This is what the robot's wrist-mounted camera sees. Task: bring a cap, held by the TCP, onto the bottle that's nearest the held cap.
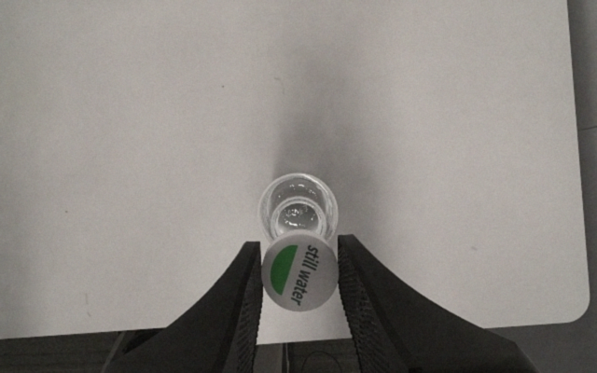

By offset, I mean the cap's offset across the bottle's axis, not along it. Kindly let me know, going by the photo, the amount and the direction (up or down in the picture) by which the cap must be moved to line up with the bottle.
Up, 15 mm
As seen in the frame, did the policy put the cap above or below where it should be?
Below
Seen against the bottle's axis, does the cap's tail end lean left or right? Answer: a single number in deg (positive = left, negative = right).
0
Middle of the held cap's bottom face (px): [299, 265]
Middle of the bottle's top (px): [298, 226]
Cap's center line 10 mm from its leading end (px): [300, 272]
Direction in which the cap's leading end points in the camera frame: [0.00, -0.01, 1.00]
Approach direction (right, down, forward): [-0.01, 0.01, 1.00]
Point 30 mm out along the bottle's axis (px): [299, 236]
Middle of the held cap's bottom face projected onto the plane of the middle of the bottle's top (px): [299, 258]
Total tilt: 1°
